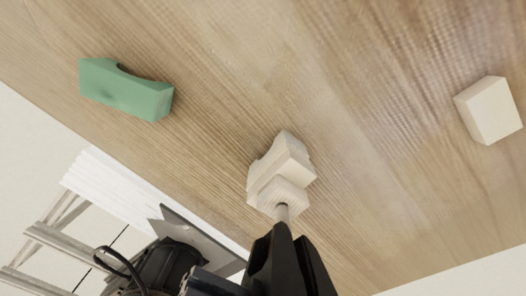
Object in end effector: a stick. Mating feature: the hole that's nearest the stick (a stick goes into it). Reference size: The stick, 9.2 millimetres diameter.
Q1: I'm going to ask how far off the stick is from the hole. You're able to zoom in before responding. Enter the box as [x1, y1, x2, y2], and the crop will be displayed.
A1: [230, 150, 330, 250]
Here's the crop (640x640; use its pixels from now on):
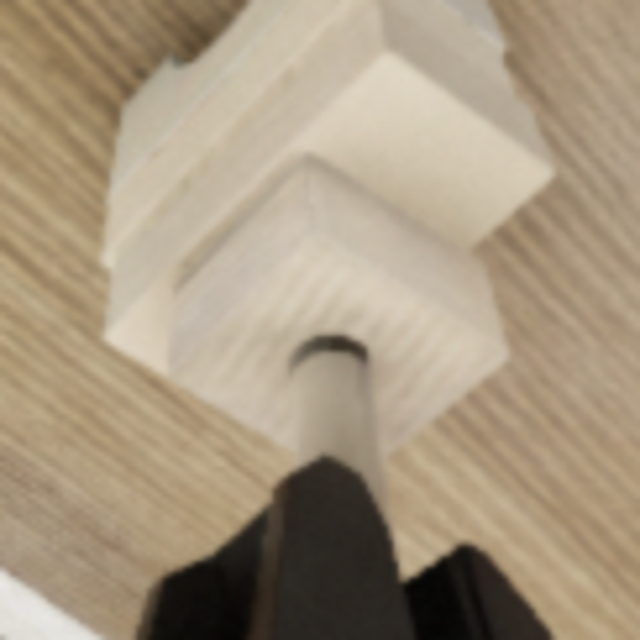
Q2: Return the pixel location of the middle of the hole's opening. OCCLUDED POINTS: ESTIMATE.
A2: (331, 366)
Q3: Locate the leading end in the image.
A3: (331, 379)
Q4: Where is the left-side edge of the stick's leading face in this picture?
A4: (291, 381)
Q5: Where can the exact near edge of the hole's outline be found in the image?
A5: (328, 336)
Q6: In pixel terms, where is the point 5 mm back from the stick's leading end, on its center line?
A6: (334, 412)
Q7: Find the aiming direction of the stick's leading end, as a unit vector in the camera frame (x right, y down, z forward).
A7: [0.02, -0.45, 0.89]
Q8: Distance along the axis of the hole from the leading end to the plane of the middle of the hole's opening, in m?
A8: 0.0034 m
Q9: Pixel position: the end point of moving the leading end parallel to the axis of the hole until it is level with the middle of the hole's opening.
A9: (329, 357)
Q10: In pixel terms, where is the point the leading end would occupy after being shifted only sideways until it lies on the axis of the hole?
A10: (333, 388)
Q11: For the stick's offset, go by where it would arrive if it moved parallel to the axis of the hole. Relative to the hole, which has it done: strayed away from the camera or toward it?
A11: toward
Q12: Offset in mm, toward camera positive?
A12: 1.6 mm
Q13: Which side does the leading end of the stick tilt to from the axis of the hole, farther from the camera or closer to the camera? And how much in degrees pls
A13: Farther, 1.0°
